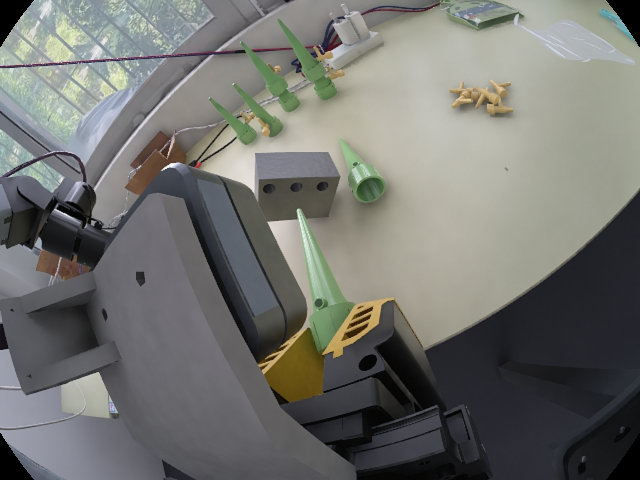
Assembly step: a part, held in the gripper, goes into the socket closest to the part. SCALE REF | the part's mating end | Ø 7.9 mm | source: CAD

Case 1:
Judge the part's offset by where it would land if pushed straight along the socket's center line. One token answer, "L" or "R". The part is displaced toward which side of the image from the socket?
L
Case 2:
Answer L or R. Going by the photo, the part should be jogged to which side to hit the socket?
R
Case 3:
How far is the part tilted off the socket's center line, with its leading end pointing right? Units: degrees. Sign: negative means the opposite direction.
-1
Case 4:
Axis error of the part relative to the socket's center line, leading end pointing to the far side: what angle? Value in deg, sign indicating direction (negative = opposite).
-1
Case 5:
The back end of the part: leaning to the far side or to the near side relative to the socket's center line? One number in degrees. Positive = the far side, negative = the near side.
+1
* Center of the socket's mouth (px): (296, 187)
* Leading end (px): (298, 209)
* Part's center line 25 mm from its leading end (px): (306, 235)
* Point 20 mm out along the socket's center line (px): (301, 204)
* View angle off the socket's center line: 43°
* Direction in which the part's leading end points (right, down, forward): [-0.28, -0.79, 0.55]
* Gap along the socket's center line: 25.7 mm
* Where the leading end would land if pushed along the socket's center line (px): (292, 187)
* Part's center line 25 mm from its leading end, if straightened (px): (306, 235)
